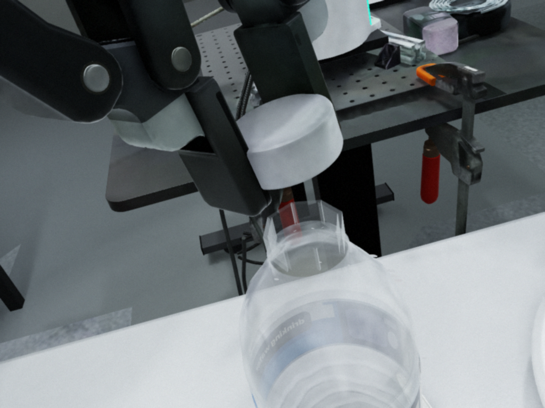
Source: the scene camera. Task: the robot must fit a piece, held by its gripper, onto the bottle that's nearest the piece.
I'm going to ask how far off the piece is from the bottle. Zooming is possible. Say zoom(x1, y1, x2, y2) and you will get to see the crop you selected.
zoom(190, 90, 380, 280)
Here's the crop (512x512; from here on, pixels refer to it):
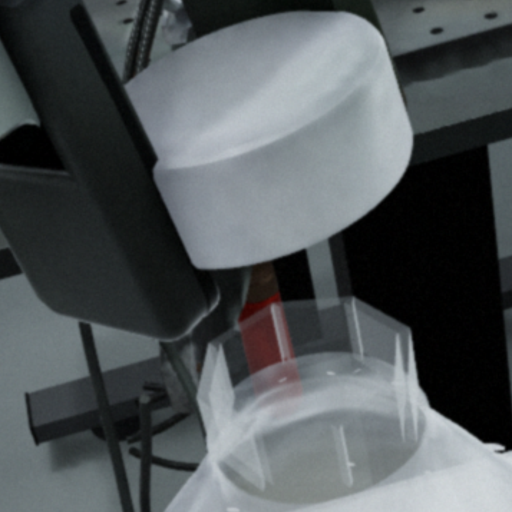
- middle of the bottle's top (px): [302, 363]
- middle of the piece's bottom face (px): [272, 184]
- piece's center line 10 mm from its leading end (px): [239, 99]
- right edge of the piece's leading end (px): [413, 135]
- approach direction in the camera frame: [0.20, 0.79, 0.58]
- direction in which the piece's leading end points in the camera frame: [0.34, 0.78, 0.53]
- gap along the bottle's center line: 21.1 mm
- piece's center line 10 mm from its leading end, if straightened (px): [254, 96]
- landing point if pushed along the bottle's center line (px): [306, 346]
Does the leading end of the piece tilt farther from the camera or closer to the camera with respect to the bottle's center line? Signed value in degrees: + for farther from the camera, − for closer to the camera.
-2.2
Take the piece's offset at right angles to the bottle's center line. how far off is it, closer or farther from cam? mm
farther, 2.7 mm
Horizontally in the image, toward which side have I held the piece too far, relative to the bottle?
The right.
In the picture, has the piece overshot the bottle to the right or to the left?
It has overshot to the right.
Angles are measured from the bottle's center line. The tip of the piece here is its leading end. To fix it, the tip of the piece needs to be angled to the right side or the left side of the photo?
It needs to be angled to the left side.
